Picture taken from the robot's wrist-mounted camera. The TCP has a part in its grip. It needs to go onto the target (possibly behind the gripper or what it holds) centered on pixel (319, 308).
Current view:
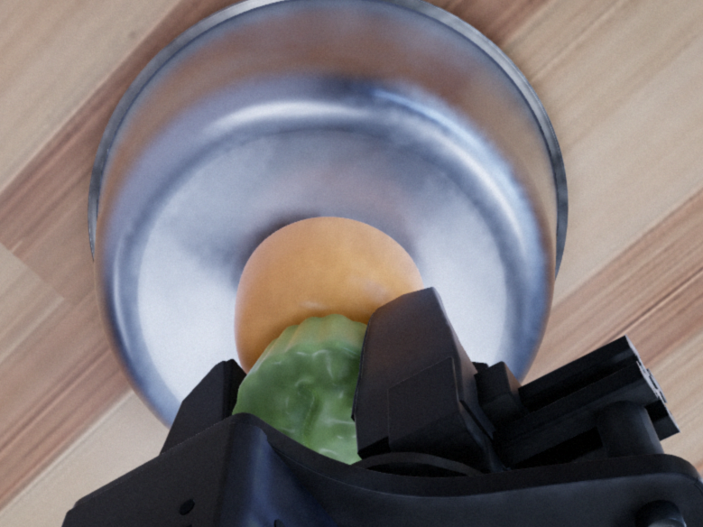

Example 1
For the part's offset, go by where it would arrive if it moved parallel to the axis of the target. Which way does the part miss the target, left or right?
right
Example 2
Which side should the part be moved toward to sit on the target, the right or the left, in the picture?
left
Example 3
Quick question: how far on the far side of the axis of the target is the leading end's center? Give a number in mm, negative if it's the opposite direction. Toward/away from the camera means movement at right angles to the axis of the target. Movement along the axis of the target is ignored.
-4.7
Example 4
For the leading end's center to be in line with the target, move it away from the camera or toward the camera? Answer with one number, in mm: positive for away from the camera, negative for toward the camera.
+4.7
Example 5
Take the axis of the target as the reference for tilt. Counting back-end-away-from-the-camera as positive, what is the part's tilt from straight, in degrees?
8 degrees
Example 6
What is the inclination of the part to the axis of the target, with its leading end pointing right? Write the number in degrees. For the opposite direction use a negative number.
-1
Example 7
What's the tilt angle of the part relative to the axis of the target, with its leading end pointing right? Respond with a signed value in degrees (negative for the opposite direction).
-1
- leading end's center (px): [331, 295]
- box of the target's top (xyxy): [115, 105, 529, 483]
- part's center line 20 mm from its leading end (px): [330, 352]
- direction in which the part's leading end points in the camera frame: [0.05, -0.48, 0.88]
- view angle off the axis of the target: 25°
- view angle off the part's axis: 32°
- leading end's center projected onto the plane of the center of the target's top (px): [331, 288]
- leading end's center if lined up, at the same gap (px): [319, 316]
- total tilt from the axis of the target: 8°
